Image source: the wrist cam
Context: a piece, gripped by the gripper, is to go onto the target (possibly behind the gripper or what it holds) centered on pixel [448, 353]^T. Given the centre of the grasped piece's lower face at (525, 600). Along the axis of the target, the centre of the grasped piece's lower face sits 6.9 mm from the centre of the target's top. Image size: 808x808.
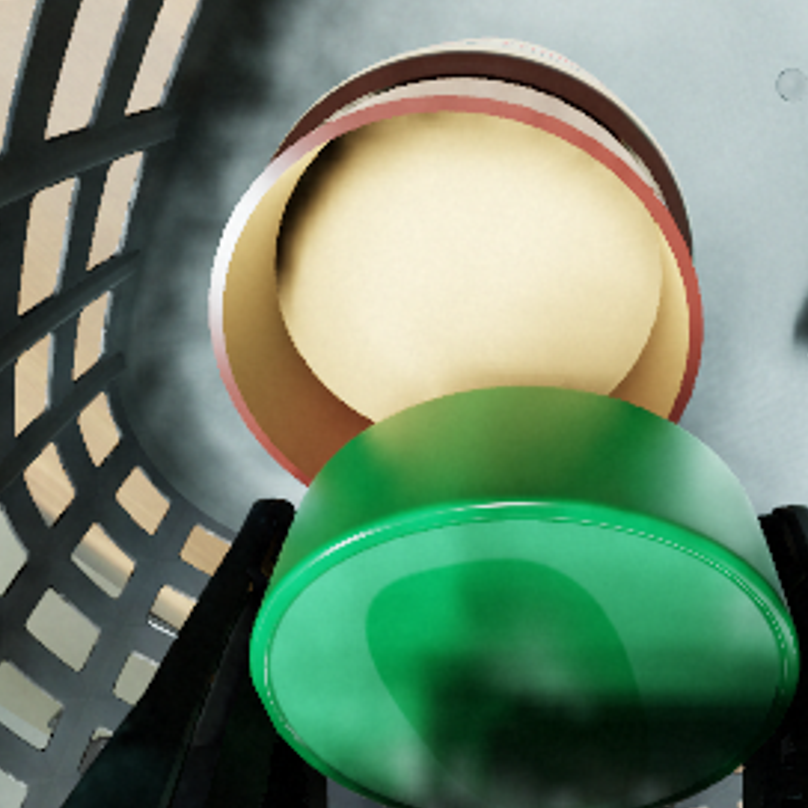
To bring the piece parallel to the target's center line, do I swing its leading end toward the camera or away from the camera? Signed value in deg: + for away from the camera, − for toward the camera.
-4
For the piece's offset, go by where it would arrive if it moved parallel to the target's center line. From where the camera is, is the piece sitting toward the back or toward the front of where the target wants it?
back
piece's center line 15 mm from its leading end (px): (524, 685)
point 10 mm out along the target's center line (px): (437, 400)
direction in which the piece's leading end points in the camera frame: [0.02, -0.57, 0.82]
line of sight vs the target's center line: 30 degrees
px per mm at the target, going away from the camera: 7.5
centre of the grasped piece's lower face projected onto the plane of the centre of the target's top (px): (526, 564)
